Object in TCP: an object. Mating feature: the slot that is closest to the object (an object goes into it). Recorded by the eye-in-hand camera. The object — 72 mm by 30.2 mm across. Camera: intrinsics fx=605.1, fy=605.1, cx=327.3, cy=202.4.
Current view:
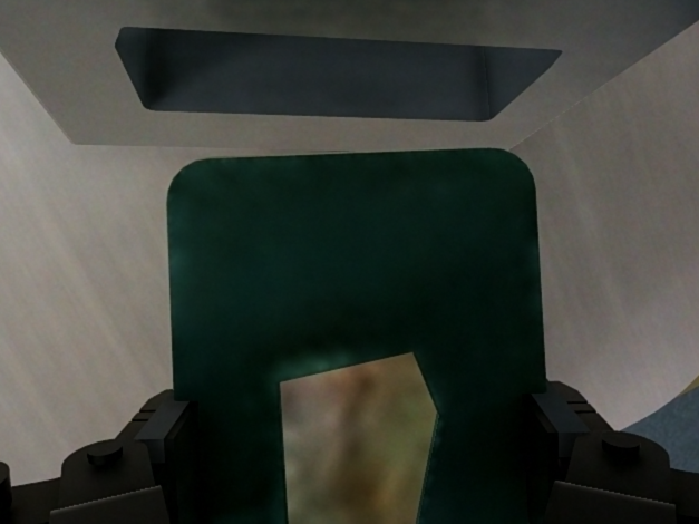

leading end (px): (345, 155)
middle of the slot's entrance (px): (336, 83)
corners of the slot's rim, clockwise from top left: (107, 25), (573, 50), (488, 121), (139, 110)
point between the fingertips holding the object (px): (360, 410)
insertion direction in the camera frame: [-0.03, -0.98, 0.22]
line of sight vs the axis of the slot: 66°
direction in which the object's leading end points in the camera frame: [-0.04, -1.00, 0.05]
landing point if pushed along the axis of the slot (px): (344, 112)
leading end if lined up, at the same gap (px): (337, 131)
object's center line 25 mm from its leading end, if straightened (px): (350, 274)
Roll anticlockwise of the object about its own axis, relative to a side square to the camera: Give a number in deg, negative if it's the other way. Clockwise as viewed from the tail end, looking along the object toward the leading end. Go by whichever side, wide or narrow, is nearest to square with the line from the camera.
1
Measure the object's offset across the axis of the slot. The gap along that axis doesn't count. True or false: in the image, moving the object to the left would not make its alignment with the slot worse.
True
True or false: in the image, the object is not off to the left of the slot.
True
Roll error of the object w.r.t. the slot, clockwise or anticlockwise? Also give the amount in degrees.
13° anticlockwise
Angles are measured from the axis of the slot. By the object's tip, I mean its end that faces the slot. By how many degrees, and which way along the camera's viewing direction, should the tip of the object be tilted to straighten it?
10° away from the camera
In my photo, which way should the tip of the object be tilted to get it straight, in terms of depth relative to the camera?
Away from the camera
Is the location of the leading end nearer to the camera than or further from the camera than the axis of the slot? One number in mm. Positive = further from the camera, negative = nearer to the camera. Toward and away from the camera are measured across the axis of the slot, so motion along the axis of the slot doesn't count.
15.3
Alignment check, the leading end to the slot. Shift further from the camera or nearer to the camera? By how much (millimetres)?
15.3 mm nearer
